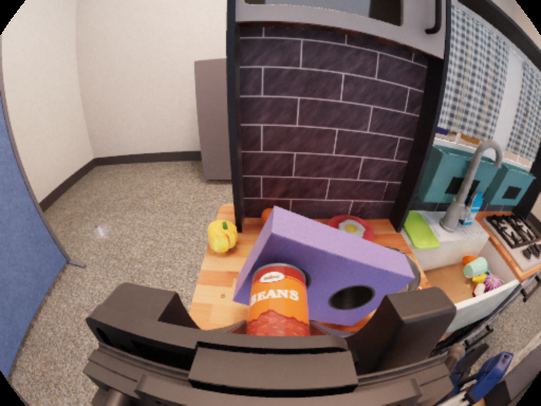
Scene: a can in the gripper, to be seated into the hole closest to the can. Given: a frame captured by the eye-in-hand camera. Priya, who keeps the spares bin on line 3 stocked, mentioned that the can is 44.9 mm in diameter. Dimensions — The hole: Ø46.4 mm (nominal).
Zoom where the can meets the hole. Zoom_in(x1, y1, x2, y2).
zoom_in(210, 200, 360, 350)
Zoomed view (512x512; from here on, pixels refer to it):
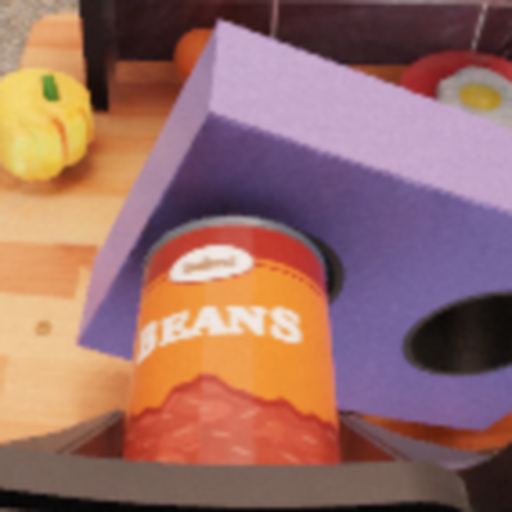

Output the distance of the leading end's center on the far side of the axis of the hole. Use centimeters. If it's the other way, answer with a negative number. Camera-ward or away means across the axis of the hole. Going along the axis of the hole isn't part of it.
-1.53
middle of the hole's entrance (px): [249, 280]
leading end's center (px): [234, 276]
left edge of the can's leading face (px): [143, 273]
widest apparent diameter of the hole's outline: 172 px
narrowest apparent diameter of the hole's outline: 98 px
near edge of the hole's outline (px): [252, 227]
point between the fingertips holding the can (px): [230, 429]
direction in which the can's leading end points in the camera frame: [0.04, -0.50, 0.86]
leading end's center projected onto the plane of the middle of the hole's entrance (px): [236, 245]
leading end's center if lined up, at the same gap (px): [247, 310]
